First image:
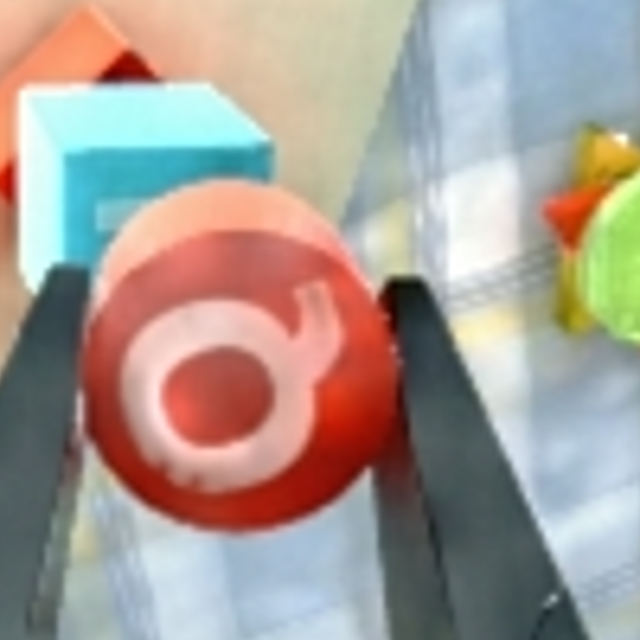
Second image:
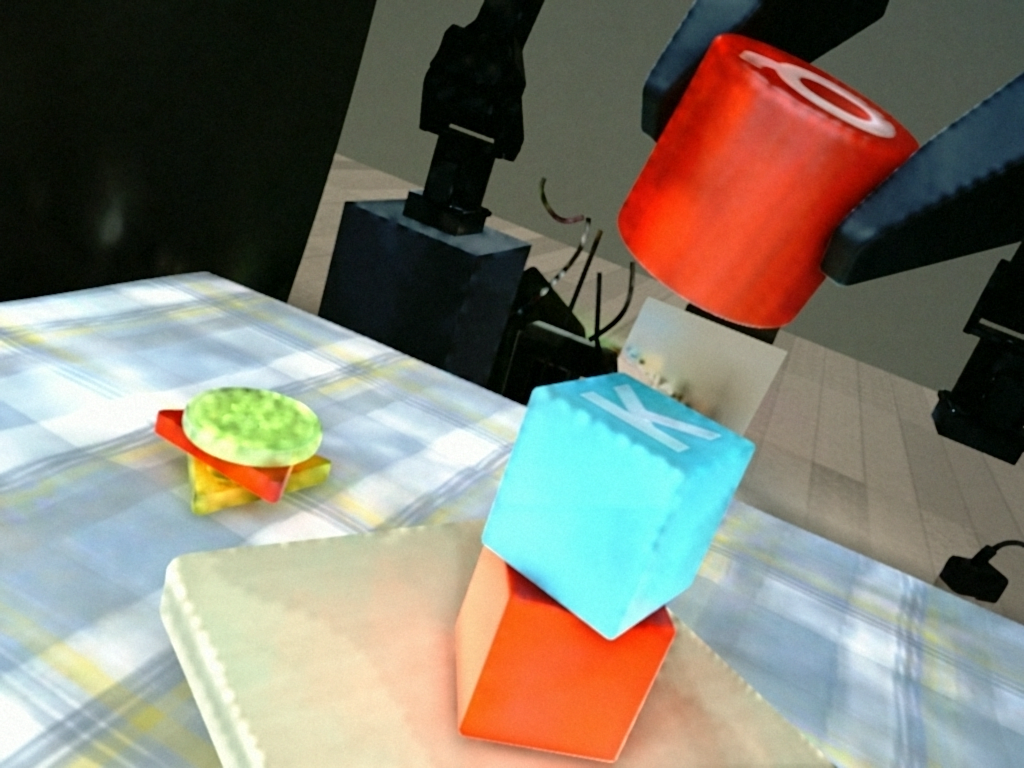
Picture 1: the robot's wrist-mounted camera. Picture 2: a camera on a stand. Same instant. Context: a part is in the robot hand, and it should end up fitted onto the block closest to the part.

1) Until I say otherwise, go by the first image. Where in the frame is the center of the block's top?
[167, 251]

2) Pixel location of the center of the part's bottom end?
[226, 311]

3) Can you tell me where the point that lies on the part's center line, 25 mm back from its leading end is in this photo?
[238, 378]

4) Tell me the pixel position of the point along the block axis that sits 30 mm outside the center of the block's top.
[236, 346]

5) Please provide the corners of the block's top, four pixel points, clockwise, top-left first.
[59, 147], [279, 141], [263, 342], [57, 359]

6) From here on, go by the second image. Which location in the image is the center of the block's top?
[649, 416]

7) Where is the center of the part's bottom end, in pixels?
[705, 264]

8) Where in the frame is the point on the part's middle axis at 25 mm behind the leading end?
[804, 113]

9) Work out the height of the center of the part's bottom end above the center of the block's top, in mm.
26.9 mm

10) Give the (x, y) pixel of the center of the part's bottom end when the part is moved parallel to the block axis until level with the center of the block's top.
[642, 419]

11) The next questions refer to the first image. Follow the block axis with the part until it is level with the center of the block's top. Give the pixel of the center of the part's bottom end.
[165, 229]

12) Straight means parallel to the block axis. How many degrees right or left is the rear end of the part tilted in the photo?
14.5° left.

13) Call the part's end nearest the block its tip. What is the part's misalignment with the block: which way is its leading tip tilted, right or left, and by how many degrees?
Right, 14.5 degrees

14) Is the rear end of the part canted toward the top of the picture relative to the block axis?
Yes

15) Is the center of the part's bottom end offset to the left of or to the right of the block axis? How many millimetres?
Left, 0.2 mm

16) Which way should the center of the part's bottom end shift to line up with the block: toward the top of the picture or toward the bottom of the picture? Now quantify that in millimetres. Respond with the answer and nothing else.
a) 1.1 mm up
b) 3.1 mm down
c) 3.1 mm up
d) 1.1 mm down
b

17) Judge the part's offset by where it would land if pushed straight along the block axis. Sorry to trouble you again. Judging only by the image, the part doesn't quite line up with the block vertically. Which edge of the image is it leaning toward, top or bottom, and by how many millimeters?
Top, 3.1 mm

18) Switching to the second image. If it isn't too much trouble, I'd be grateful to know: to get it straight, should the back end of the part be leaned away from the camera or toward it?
Away

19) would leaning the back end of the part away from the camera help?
yes

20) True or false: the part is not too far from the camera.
True

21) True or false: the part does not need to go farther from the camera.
False
